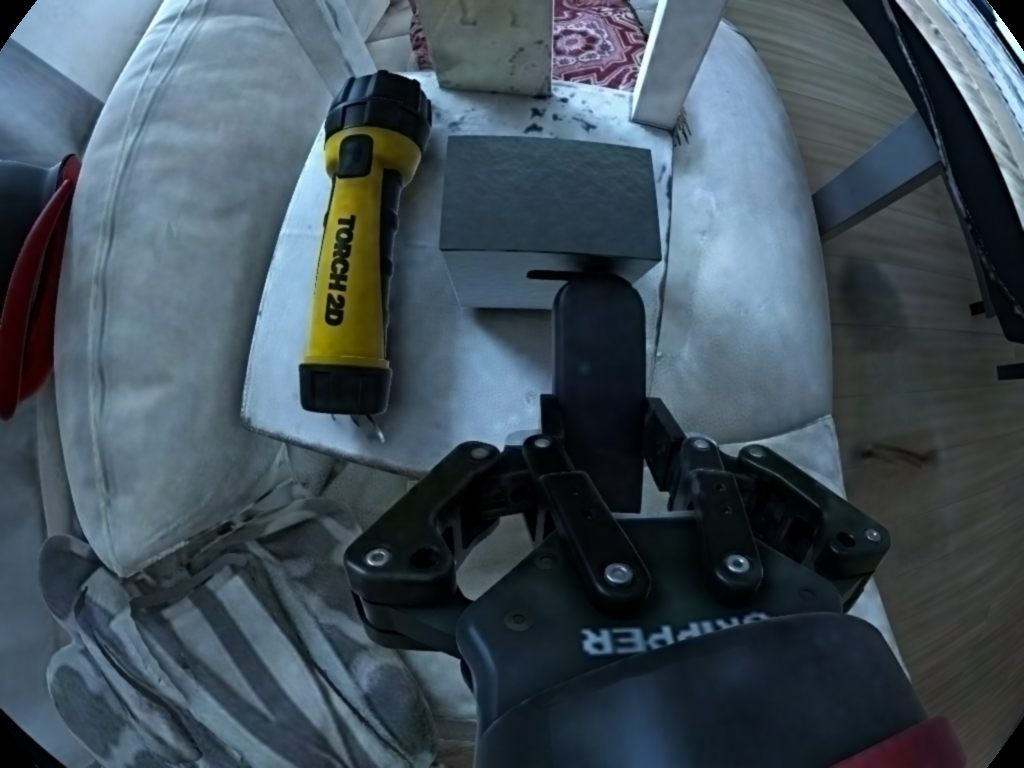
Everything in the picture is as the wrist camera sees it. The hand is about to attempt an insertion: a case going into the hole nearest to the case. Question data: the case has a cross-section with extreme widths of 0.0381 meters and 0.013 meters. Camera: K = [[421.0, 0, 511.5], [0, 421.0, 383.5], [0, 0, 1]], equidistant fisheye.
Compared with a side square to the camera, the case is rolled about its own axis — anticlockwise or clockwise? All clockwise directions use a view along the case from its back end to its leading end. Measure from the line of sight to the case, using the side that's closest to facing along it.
clockwise

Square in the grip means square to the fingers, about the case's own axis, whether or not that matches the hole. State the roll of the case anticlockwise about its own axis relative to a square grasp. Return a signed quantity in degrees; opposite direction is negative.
-6

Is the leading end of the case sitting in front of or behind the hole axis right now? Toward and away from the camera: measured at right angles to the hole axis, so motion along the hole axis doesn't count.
in front

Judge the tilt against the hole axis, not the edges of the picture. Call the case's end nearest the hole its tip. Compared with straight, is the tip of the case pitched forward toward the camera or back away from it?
The tip is pitched forward toward the camera.

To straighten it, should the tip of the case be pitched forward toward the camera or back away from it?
The tip should be pitched back away from the camera.
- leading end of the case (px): (597, 273)
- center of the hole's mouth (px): (572, 276)
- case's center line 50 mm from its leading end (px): (599, 396)
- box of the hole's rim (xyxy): [525, 269, 620, 283]
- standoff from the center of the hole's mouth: 0.7 mm
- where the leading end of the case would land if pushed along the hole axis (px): (597, 272)
